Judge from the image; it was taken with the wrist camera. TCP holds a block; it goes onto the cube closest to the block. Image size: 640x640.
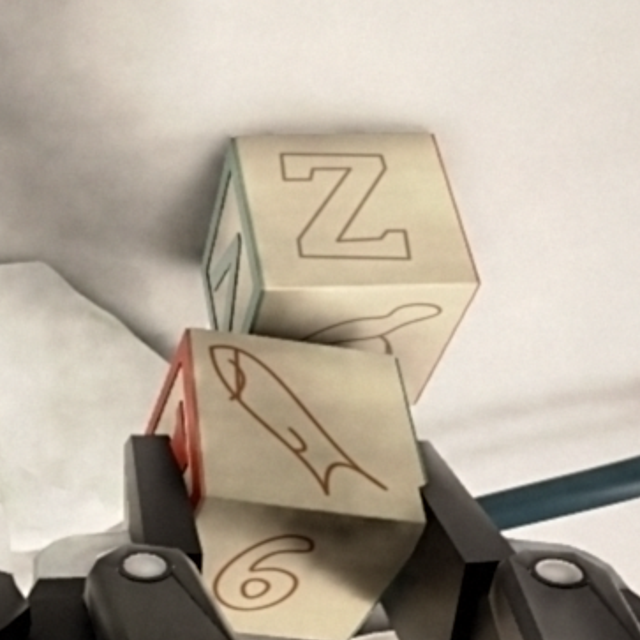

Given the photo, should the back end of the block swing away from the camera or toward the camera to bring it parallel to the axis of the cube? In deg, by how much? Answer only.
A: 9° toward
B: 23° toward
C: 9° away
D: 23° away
C

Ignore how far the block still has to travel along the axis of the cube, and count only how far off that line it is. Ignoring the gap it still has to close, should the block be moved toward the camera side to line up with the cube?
Yes

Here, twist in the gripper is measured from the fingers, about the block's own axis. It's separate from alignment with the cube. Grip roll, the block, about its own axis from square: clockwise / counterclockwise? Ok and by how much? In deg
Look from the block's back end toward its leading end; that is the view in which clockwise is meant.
10° clockwise

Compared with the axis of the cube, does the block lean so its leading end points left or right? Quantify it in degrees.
1° right

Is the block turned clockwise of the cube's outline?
Yes.

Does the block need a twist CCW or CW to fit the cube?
It needs an 8° twist CCW.

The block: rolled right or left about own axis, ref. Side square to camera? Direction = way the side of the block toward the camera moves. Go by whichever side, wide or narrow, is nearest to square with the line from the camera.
right

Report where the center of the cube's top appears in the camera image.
(344, 353)

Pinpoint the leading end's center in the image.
(258, 410)

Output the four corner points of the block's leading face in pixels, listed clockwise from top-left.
(185, 324), (397, 354), (319, 484), (133, 461)

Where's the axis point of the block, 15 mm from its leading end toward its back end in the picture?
(269, 490)

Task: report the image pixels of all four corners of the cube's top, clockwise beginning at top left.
(260, 289), (484, 284), (415, 408), (222, 414)

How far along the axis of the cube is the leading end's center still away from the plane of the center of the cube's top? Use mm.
5.9 mm

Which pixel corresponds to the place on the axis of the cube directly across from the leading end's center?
(352, 386)

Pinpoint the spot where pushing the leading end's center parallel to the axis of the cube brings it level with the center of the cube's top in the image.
(252, 378)
